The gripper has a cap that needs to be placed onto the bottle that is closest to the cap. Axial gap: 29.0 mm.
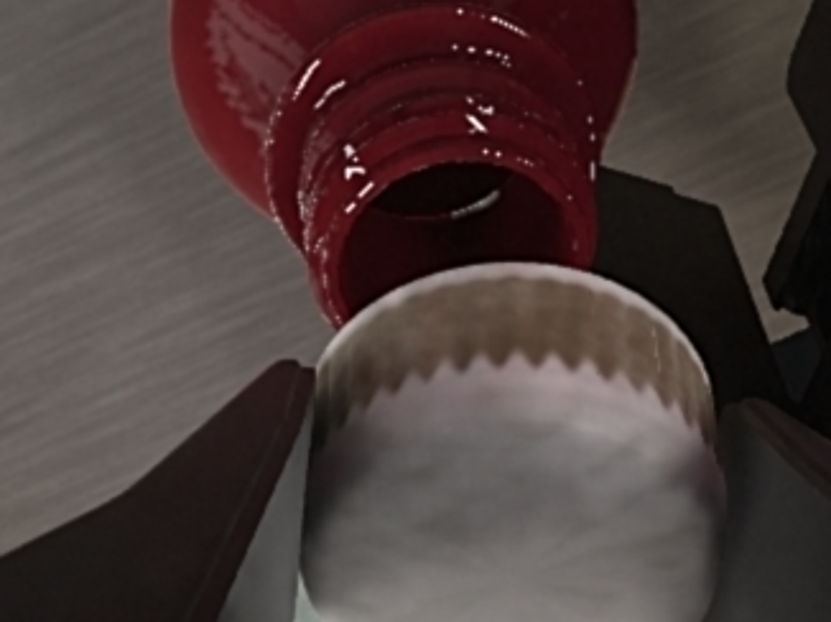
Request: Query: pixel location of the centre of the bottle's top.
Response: (459, 267)

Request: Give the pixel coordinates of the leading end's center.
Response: (508, 423)

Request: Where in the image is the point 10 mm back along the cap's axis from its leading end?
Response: (512, 520)

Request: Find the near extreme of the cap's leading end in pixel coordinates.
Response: (469, 263)

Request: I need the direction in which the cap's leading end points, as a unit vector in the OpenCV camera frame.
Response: [-0.03, -0.63, 0.78]

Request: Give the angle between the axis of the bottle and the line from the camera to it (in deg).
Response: 32

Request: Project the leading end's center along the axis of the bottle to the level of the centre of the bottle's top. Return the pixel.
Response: (461, 228)

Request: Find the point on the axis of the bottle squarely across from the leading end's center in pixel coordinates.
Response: (504, 467)

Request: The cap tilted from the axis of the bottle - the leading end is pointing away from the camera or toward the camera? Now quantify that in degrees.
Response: 4° toward

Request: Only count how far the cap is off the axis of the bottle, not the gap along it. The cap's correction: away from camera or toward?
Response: Away from the camera.

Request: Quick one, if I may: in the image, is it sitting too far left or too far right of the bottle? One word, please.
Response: right

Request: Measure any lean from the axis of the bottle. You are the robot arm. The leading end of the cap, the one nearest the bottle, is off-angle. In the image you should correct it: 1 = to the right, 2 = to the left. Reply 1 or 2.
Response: 2

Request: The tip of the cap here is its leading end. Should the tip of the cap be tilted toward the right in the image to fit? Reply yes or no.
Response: no
